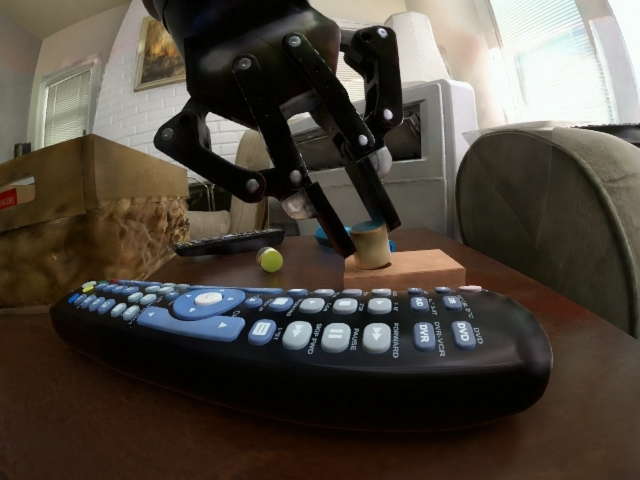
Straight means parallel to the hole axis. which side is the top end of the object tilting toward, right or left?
left
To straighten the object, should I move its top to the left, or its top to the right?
Top to the right
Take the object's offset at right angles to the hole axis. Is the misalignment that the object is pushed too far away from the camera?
No
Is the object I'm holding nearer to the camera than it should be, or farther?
It's nearer than it should be.
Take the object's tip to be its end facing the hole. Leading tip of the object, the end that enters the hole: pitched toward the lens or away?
Away
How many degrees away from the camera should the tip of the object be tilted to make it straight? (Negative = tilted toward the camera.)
-9°
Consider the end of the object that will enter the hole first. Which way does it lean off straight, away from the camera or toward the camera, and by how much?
Away from the camera, 9°
